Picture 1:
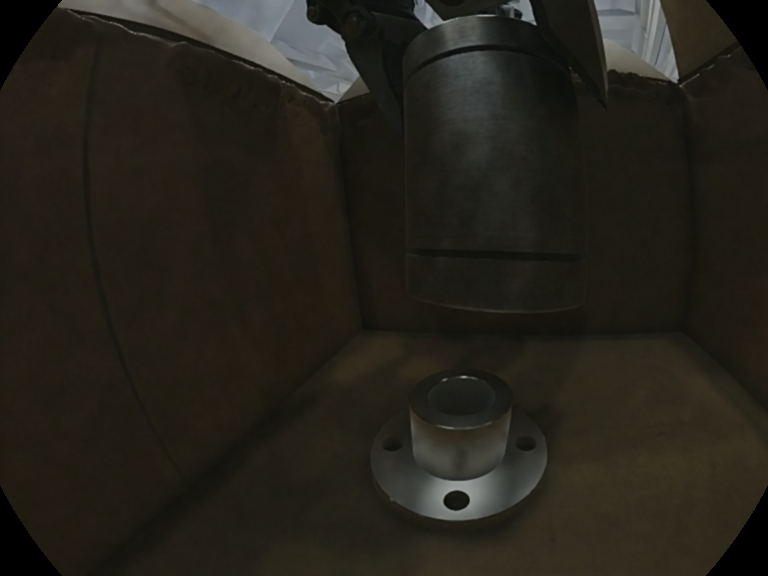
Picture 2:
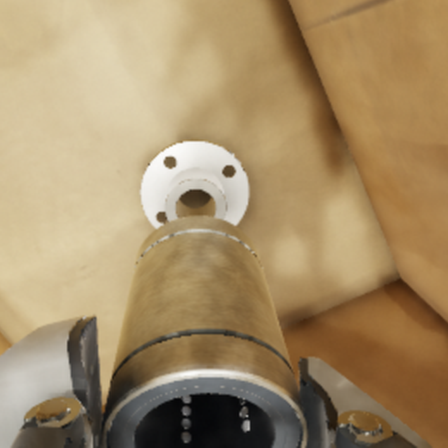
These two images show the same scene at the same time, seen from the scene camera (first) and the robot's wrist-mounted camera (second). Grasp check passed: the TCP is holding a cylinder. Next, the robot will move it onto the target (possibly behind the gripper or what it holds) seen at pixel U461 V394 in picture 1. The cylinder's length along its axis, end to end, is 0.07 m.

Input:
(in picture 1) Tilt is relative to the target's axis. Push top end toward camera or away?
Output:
toward

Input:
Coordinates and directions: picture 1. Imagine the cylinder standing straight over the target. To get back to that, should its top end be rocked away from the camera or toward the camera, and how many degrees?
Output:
Toward the camera, 6.6 degrees.

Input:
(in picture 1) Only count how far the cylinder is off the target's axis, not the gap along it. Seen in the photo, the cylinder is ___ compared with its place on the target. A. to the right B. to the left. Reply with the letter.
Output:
A

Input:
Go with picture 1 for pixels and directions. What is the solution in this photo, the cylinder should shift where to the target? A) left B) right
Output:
A

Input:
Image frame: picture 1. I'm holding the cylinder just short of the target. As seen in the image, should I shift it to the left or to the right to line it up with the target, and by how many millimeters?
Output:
To the left, 9.0 mm

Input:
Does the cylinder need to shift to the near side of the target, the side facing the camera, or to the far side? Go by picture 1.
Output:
near

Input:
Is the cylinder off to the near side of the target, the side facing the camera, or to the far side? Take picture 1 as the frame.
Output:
far

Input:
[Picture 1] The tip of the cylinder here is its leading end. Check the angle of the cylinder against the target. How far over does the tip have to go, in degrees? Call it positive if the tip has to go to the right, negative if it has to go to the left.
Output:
+3.8°

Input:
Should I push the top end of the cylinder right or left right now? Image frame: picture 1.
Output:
Left
